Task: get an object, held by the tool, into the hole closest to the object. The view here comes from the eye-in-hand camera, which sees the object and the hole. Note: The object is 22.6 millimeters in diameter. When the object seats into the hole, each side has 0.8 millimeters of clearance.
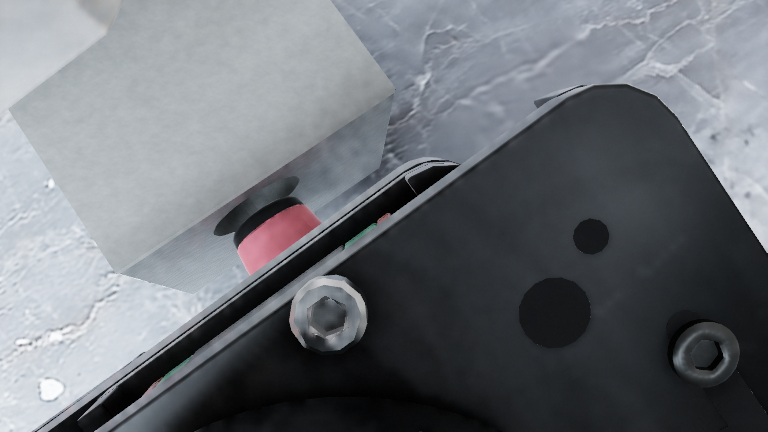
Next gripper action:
Shift the object 2.1 mm away from the camera. Then guide it straight in.
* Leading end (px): (261, 213)
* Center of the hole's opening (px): (257, 206)
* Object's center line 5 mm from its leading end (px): (273, 230)
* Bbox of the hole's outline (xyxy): [213, 176, 299, 235]
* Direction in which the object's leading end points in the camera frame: [-0.59, -0.80, 0.12]
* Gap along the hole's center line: 2.5 mm
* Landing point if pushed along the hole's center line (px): (255, 205)
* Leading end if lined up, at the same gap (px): (263, 214)
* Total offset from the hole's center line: 2.1 mm
